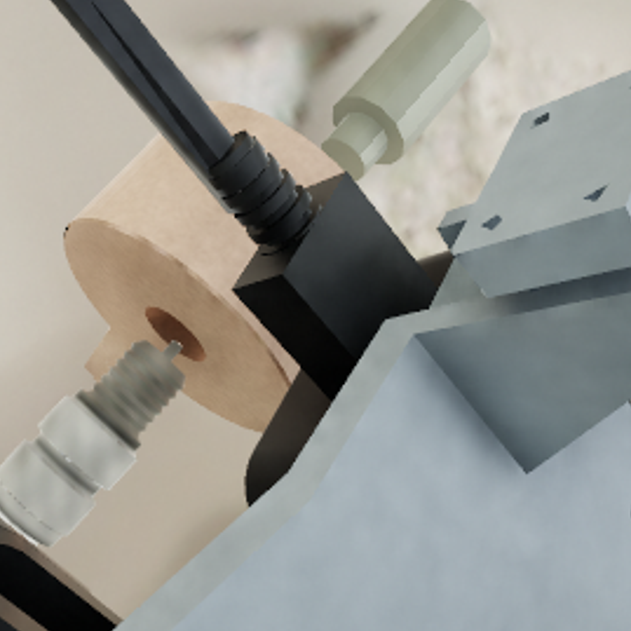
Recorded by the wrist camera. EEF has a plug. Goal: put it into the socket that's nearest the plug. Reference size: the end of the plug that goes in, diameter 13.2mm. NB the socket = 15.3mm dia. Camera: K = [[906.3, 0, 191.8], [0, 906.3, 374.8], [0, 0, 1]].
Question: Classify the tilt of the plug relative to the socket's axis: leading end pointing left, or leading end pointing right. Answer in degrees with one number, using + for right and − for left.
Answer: 1

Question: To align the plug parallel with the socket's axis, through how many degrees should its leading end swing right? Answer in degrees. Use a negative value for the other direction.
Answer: -1

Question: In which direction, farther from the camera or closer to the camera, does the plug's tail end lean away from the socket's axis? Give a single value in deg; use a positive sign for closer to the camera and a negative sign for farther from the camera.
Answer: -13

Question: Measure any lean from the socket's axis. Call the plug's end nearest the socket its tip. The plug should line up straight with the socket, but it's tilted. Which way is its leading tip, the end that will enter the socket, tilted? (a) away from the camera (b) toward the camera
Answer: b

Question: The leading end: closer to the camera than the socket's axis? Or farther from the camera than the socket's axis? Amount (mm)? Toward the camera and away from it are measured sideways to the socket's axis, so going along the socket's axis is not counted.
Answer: 2 mm closer
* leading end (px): (179, 342)
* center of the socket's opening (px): (175, 334)
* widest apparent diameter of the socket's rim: 79 px
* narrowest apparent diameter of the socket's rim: 25 px
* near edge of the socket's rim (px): (183, 324)
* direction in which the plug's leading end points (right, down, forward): [0.67, -0.74, 0.07]
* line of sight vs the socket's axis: 71 deg
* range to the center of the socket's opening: 17.7 cm
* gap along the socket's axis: 1 mm
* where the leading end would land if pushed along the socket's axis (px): (183, 338)
